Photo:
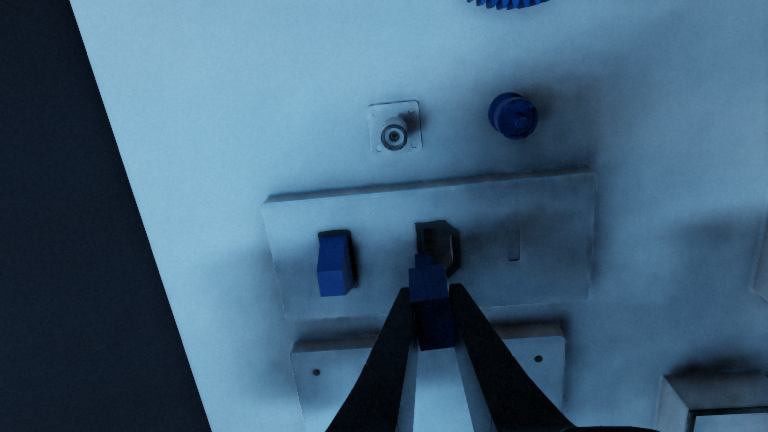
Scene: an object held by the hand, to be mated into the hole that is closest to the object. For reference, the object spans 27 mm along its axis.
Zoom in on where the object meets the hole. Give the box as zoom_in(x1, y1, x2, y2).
zoom_in(350, 220, 510, 380)
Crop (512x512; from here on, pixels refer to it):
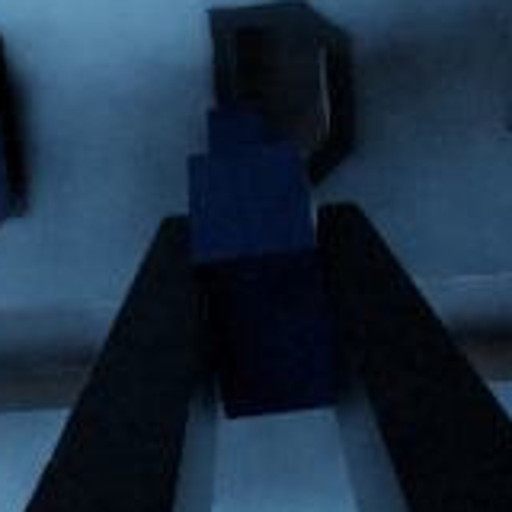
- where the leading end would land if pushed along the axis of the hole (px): (250,140)
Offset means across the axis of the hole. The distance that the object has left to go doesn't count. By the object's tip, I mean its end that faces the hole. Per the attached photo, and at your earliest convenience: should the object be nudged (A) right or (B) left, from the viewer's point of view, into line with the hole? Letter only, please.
A
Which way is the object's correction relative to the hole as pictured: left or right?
Right
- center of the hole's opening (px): (284,98)
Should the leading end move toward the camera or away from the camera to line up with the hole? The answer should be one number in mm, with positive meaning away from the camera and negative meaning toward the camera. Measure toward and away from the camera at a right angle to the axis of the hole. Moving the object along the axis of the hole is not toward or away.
-4.7
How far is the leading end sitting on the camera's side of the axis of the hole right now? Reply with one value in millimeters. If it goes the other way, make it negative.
-4.7
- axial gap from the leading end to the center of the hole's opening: 5.6 mm
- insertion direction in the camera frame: [0.04, -0.37, 0.93]
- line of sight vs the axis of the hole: 26 degrees
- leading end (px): (253,163)
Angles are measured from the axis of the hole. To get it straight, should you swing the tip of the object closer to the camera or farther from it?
farther
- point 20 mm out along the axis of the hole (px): (298,186)
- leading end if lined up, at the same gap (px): (287,121)
